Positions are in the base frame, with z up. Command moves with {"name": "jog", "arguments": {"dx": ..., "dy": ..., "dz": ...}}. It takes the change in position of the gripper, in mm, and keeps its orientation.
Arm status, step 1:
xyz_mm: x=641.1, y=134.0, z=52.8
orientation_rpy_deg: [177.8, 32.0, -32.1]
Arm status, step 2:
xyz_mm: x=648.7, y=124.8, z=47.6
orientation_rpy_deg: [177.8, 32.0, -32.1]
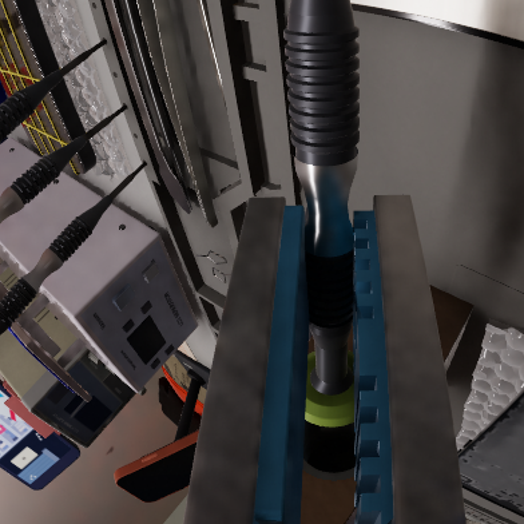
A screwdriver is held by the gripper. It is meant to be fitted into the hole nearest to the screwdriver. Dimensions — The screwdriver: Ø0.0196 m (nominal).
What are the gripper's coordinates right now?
x=648.7, y=124.8, z=47.6
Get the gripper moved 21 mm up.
{"name": "jog", "arguments": {"dx": 0.0, "dy": 0.0, "dz": 21.0}}
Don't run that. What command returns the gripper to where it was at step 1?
{"name": "jog", "arguments": {"dx": -7.6, "dy": 9.2, "dz": 5.2}}
